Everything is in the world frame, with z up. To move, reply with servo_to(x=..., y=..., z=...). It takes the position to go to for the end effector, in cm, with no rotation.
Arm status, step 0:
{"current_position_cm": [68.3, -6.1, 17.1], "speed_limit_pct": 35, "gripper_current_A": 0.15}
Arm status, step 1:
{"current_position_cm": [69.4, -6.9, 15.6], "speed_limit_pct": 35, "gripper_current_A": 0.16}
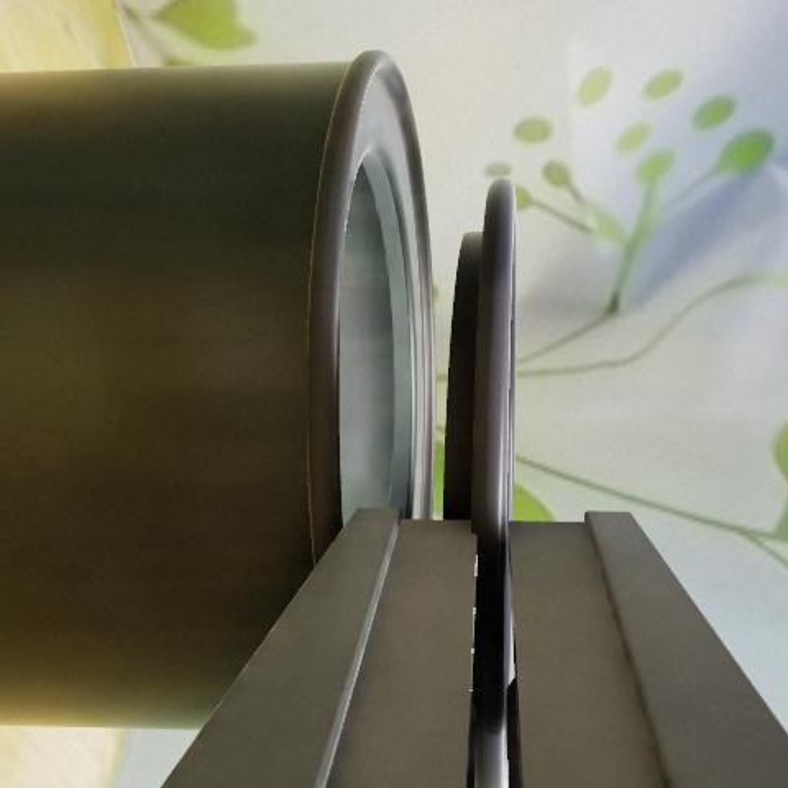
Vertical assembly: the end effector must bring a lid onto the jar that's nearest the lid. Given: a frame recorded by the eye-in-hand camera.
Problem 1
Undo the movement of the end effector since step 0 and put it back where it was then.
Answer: servo_to(x=68.3, y=-6.1, z=17.1)

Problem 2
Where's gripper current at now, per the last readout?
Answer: 0.16 A
